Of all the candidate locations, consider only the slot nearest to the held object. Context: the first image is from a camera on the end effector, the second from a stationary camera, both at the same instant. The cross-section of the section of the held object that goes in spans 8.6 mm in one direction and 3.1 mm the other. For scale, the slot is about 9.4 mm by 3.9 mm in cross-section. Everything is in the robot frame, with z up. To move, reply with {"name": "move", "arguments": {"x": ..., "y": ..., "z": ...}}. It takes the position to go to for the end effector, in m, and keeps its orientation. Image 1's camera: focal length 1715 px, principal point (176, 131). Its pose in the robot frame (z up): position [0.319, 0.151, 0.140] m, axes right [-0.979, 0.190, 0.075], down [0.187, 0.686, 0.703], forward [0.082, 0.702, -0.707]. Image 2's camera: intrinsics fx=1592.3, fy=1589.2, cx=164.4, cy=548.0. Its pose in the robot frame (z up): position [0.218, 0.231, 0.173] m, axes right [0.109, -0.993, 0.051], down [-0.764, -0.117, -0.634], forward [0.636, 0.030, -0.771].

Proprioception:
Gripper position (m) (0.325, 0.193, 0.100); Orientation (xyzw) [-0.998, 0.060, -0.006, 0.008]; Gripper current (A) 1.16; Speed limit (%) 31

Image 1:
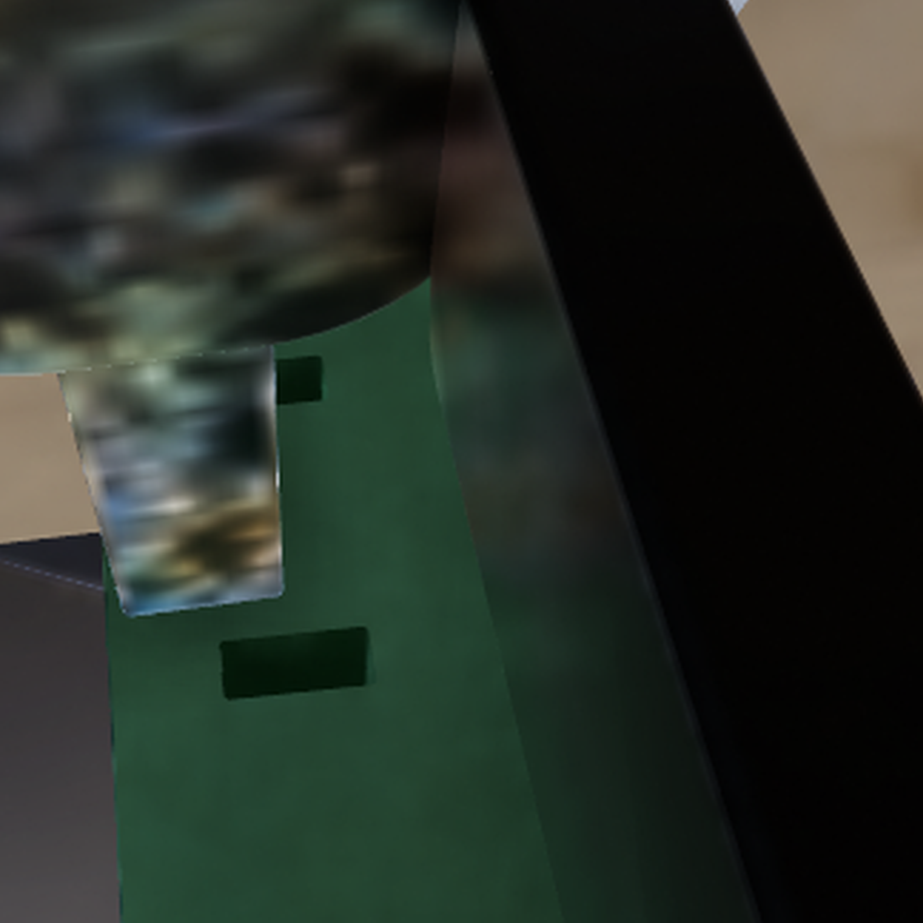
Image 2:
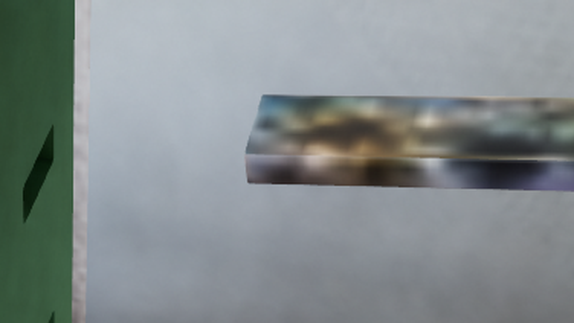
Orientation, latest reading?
[-0.998, 0.060, -0.006, 0.008]
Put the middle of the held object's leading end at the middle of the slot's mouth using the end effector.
{"name": "move", "arguments": {"x": 0.322, "y": 0.211, "z": 0.096}}
